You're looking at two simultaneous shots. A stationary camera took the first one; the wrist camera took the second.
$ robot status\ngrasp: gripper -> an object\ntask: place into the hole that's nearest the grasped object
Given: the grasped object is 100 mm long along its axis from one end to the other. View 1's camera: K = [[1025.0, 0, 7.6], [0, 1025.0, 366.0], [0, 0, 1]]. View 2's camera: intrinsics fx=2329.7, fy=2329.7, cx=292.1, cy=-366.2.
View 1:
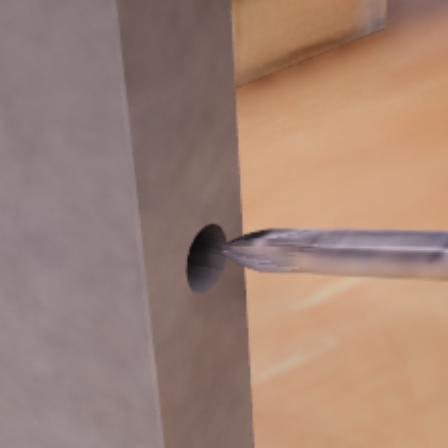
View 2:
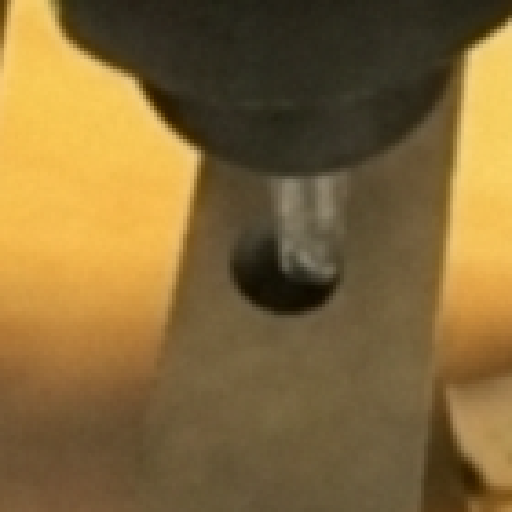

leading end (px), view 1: (224, 248)
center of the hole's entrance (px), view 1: (206, 259)
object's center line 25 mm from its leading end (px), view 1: (411, 255)
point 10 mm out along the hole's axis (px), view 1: (269, 273)
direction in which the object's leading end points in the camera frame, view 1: [-0.73, -0.11, 0.67]
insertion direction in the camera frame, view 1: [-0.71, -0.25, 0.66]
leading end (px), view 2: (314, 276)
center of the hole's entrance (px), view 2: (287, 262)
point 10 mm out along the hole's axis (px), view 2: (294, 200)
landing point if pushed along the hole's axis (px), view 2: (310, 305)
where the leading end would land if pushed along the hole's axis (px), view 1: (194, 242)

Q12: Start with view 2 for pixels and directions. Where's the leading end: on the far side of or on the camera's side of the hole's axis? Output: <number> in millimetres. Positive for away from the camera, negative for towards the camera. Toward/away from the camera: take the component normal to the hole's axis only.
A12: -3.8

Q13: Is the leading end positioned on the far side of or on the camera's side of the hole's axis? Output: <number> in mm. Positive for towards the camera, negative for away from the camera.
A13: 3.8

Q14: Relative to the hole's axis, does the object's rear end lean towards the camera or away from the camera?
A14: towards

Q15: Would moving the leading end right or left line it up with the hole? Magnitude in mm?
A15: left, 2.4 mm

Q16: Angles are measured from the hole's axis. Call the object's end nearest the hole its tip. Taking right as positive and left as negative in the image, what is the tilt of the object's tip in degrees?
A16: 4°

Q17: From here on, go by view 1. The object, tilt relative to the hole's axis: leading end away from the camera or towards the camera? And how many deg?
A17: 0°

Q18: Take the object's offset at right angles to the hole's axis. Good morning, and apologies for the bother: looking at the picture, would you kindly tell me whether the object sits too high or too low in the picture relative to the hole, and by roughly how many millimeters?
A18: Too high, by 1.9 mm

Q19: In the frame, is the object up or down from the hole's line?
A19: It's up from the line in the frame.
